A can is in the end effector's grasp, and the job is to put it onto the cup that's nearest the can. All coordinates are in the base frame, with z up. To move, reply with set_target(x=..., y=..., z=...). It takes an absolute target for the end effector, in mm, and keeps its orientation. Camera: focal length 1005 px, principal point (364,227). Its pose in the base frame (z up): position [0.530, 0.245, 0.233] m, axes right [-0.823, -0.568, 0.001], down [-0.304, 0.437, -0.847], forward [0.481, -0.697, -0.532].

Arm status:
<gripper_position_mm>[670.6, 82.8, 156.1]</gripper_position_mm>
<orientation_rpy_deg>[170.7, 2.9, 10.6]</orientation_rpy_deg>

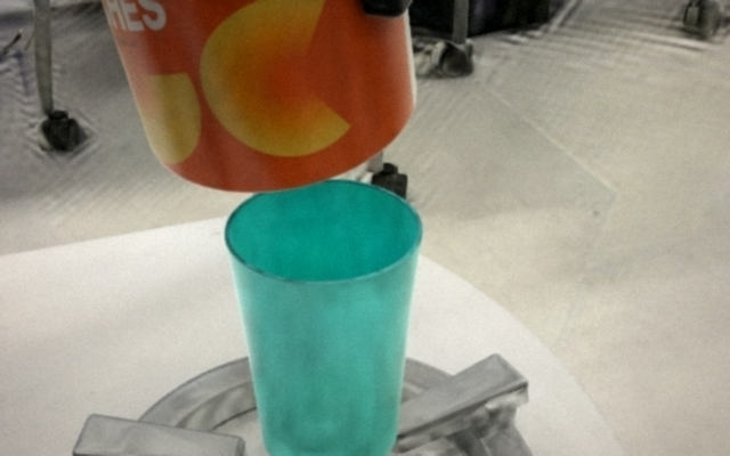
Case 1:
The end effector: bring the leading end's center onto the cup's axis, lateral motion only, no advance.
set_target(x=656.4, y=86.2, z=156.1)
